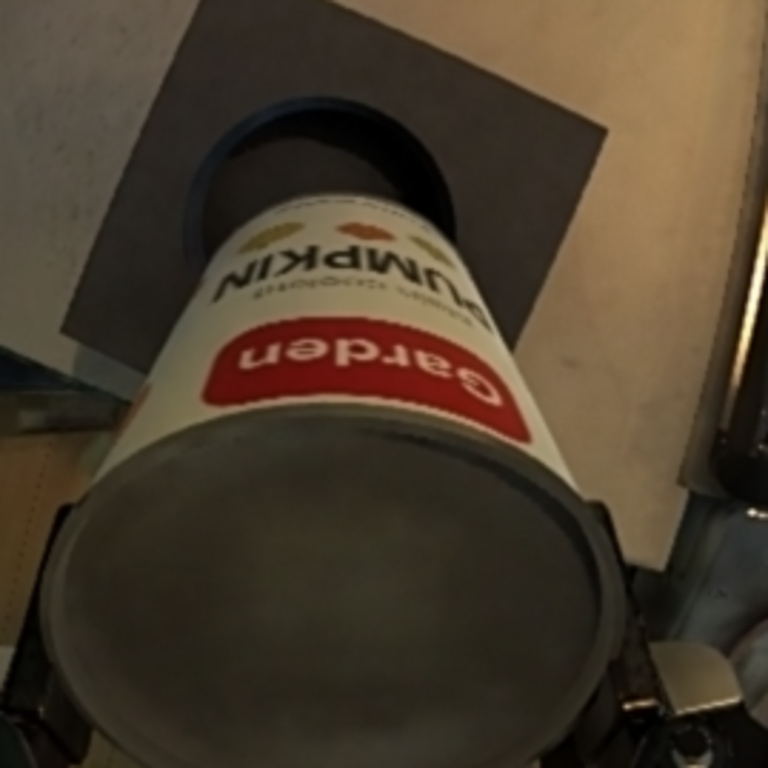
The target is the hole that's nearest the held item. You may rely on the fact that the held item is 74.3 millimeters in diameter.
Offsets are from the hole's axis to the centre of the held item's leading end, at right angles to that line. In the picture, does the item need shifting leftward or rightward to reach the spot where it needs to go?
It needs shifting leftward.
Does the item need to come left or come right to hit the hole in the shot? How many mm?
Left, 5 mm
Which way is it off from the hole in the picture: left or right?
Right
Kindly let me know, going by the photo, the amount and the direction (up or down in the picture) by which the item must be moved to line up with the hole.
Up, 24 mm
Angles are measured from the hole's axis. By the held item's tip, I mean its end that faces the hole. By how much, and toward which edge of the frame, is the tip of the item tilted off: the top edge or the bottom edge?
12° toward the top edge
